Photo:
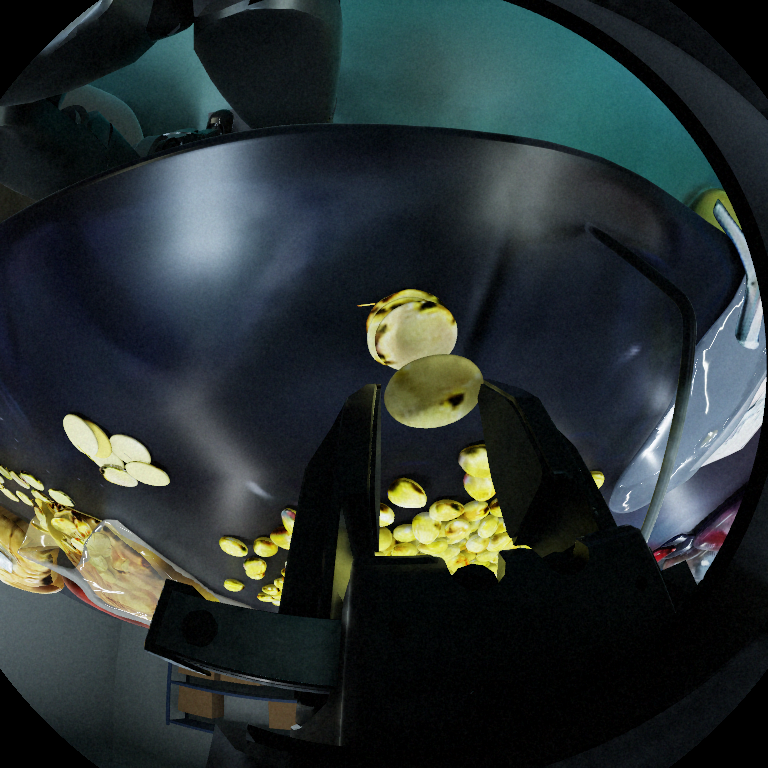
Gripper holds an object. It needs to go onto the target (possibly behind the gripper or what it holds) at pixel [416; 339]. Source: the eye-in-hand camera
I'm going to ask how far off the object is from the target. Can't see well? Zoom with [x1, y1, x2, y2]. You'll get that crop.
[350, 260, 530, 440]
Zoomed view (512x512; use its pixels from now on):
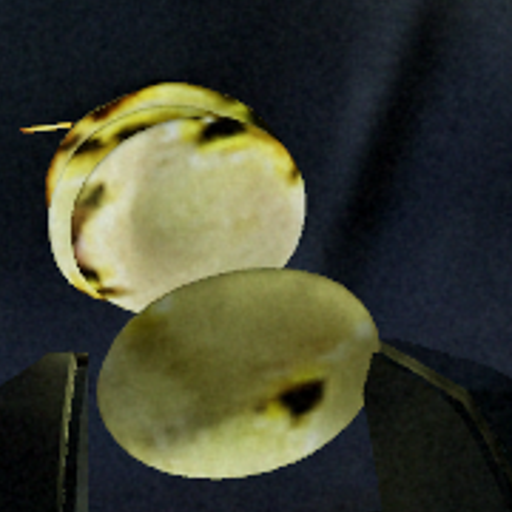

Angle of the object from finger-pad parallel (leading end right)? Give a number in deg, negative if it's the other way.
-6

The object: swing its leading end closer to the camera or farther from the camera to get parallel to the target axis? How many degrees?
4° farther

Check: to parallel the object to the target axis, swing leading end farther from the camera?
Yes

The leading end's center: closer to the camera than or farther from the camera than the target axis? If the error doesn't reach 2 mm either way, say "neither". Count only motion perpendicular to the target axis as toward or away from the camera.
neither

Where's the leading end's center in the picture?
[238, 370]

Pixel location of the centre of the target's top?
[190, 226]

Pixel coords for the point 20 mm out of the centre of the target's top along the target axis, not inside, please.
[219, 314]

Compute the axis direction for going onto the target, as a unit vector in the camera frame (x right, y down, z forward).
[-0.10, -0.64, 0.76]

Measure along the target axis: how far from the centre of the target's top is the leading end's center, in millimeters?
30.1 mm

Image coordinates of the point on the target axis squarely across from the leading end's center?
[236, 368]

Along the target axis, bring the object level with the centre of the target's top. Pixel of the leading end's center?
[191, 229]
